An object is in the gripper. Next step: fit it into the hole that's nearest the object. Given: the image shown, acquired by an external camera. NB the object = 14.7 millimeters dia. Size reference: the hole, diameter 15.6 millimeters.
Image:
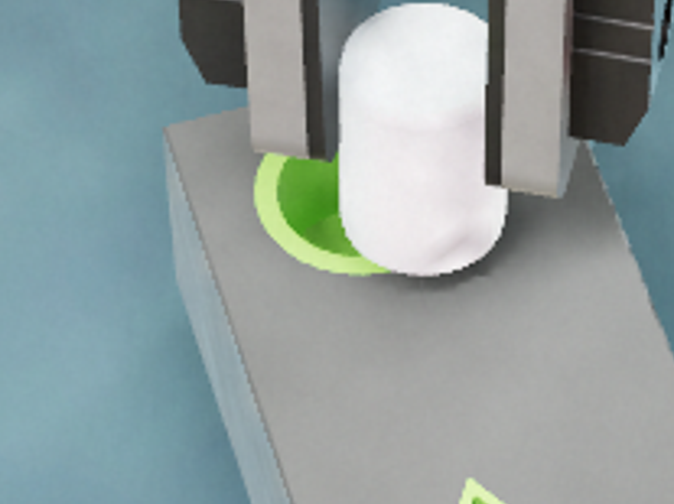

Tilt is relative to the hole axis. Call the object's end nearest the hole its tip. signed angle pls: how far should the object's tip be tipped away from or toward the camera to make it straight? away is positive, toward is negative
+4.0°
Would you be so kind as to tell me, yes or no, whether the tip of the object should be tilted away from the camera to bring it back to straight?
Yes
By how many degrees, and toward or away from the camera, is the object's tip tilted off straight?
4.0 degrees, toward the camera.
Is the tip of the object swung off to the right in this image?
No.
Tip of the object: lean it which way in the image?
Right
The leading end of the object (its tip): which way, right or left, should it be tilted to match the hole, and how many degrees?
Right, 1.8°
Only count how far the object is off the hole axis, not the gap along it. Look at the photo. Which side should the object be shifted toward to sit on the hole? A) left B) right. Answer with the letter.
A
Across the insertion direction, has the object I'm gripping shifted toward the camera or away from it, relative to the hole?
It has shifted toward the camera.
